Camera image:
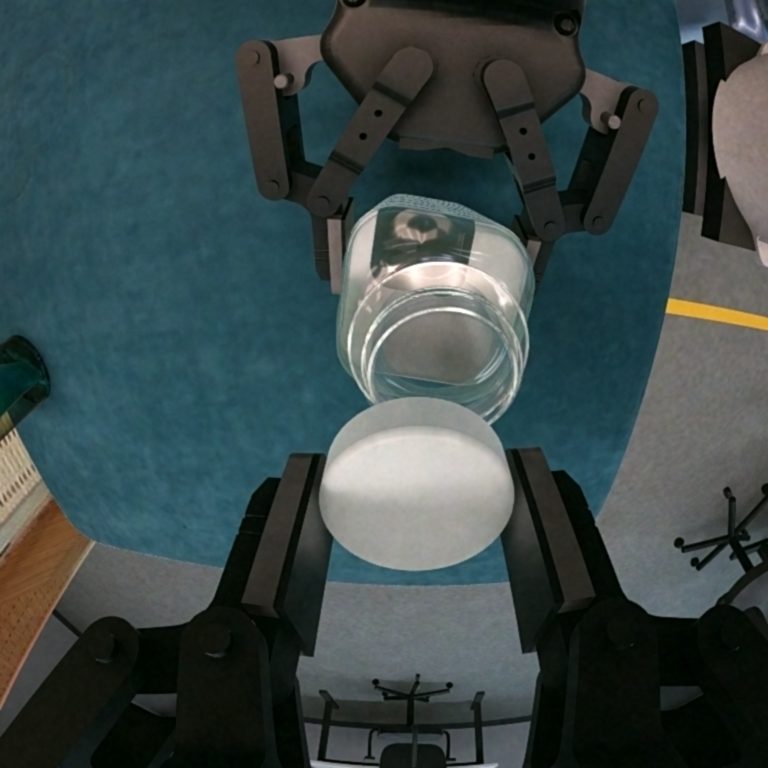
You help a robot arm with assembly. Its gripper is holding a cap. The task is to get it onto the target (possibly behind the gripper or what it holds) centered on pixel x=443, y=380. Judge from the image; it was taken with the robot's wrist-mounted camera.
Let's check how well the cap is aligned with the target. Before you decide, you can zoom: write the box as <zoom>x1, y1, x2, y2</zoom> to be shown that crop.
<zoom>230, 280, 650, 700</zoom>
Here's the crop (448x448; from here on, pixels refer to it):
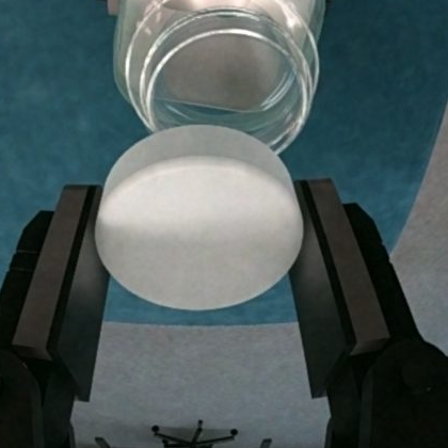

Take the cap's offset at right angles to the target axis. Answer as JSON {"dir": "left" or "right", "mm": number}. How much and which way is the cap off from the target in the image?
{"dir": "left", "mm": 7}

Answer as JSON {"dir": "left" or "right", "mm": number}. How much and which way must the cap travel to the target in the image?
{"dir": "right", "mm": 7}

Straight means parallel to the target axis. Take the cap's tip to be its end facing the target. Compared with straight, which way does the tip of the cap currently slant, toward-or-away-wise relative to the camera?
Away from the camera

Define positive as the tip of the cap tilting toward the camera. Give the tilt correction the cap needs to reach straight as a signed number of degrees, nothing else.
4

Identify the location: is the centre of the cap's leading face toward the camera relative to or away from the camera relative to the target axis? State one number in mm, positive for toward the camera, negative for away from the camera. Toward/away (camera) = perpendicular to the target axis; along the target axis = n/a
-18
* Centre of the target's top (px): (227, 107)
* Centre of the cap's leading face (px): (198, 209)
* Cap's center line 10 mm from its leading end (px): (199, 243)
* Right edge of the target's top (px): (309, 101)
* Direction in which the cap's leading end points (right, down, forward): [0.05, -0.43, 0.90]
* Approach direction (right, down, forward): [0.06, -0.49, 0.87]
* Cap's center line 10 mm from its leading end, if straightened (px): (198, 245)
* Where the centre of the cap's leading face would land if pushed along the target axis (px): (198, 182)
